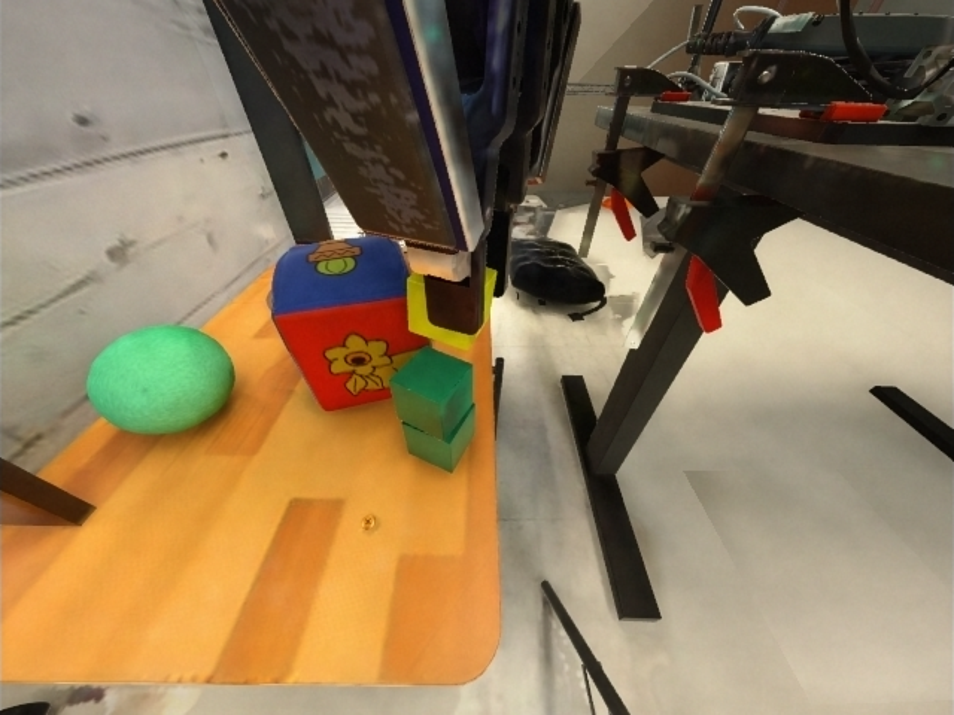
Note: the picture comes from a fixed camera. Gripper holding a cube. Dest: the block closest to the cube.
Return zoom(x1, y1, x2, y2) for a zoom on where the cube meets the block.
zoom(360, 260, 570, 470)
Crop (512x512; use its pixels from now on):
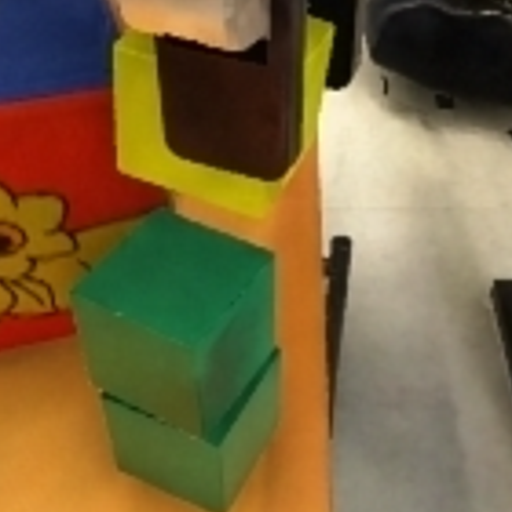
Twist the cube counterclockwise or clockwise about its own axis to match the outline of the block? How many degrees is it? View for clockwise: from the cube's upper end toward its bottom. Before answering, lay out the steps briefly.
Across its bottom, its midline runs from (153, 131) to (290, 179)
Matched to the block, that would run from (159, 126) to (285, 185)
So it's rolled about 8° counterclockwise
Final answer: clockwise, 8 degrees
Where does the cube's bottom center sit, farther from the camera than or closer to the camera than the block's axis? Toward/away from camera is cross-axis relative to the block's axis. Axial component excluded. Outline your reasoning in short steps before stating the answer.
Bottom at (220, 155), block at (174, 269)
Gap along the axis ≈ 17.2 mm
Pushed straight on, it lands at (224, 222)
Its miss has a component of 43.6 px farther from the camera
Scale that way ≈ 3.32 px/mm
Offset = 43.6 / 3.32 = 13.1 mm
Final answer: farther
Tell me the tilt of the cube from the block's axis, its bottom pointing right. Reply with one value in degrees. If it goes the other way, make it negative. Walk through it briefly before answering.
Bottom at (220, 155)
10 mm back along its center line: (224, 112)
If it were straight, that would be at (218, 111)
The difference has a component of 5.8 px right
At about 5.43 px/mm, that's 5.8 / 5.43 = 1.1 mm
Its upper end leans asin(1.1 / 10) = 6° that way, so its bottom points left
Final answer: -6
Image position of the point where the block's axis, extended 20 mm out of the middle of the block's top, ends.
(165, 189)
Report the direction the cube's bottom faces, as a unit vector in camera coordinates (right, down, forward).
[-0.13, 0.72, 0.68]
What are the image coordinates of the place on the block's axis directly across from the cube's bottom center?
(166, 201)
